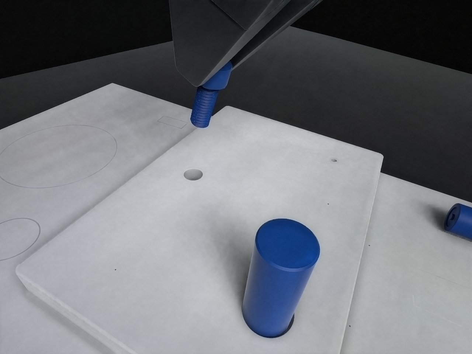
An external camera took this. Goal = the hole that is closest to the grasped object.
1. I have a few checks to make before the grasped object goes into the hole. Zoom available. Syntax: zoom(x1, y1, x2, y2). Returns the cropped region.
zoom(110, 30, 290, 210)
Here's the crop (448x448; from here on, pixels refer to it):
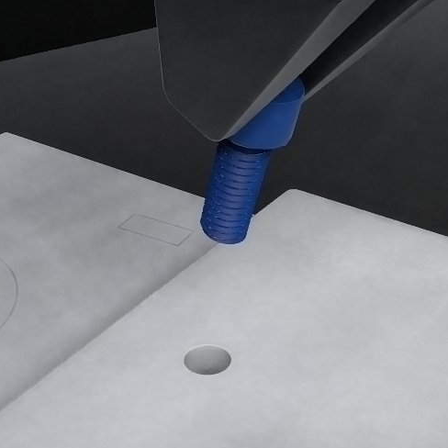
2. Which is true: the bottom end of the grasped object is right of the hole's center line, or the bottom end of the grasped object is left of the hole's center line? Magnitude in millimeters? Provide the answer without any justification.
3.2 mm right
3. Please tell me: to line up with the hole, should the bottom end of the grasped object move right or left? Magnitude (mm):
3.2 mm left
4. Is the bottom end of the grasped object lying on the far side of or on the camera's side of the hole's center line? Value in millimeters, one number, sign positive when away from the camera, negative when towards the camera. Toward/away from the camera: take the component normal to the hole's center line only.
-0.6
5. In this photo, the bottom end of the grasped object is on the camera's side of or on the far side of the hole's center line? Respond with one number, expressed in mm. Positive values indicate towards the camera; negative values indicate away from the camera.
0.6
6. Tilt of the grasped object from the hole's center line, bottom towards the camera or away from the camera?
away
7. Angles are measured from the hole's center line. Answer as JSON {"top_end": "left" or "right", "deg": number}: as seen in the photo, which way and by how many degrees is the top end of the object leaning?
{"top_end": "right", "deg": 10.9}
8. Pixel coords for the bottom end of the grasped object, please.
(223, 228)
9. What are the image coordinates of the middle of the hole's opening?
(207, 359)
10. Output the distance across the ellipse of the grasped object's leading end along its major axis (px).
48
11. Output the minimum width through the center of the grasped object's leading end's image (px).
30
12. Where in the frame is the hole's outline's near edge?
(207, 374)
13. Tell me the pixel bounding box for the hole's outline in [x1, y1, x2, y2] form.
[184, 345, 230, 374]
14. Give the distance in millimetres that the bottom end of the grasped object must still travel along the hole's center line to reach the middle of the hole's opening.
29.4 mm
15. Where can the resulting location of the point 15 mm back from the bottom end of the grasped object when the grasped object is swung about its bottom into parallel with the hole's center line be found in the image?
(223, 144)
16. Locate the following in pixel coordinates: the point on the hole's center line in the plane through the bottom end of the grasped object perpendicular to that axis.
(204, 226)
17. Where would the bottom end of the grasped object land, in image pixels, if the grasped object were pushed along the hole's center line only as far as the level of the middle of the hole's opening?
(223, 360)
